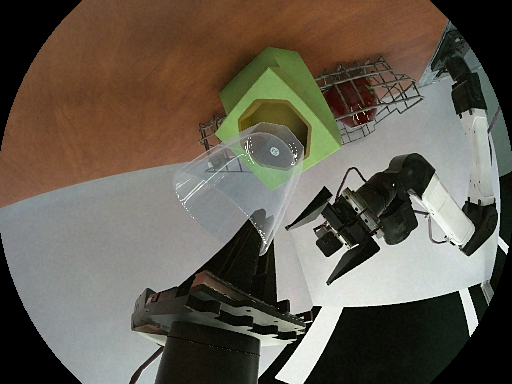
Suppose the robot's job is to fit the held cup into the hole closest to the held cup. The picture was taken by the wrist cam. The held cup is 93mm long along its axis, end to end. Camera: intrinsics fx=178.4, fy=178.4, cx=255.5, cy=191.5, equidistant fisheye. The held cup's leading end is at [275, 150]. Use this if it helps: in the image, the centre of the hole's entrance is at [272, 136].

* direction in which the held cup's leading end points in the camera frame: [0.52, -0.65, 0.56]
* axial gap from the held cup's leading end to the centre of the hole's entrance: 11.7 mm
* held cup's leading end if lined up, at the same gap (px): [268, 140]
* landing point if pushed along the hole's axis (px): [279, 145]

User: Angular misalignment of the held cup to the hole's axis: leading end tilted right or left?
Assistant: right

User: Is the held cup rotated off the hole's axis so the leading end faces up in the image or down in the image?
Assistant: up

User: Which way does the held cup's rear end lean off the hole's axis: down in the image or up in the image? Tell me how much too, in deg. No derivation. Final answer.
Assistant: down, 7.1 deg

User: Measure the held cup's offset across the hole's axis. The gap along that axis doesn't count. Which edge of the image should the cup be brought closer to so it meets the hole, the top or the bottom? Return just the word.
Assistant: top

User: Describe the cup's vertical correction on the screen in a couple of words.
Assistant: Move it up
